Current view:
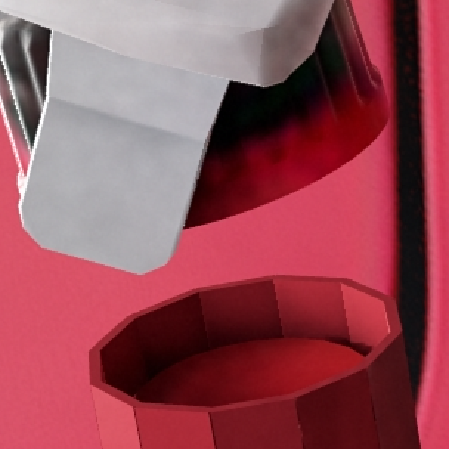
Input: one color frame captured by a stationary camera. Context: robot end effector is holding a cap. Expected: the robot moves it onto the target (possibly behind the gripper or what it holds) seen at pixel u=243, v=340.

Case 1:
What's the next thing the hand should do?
Swing the cap's top 7° right and 2° closer to the camera, pivoting on its bottom. Shift the cap 1.6 mm closer to the camera. Then push it straight on.
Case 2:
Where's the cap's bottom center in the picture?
(208, 158)
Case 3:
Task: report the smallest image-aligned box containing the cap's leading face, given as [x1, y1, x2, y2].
[27, 81, 389, 241]
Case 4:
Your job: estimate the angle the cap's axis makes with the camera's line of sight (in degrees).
72
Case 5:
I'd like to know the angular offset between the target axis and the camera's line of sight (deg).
67
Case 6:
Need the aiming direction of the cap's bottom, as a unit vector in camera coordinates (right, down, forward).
[0.28, 0.91, 0.30]
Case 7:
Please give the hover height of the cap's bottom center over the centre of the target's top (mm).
23.1
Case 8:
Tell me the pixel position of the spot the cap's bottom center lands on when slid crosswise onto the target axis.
(212, 162)
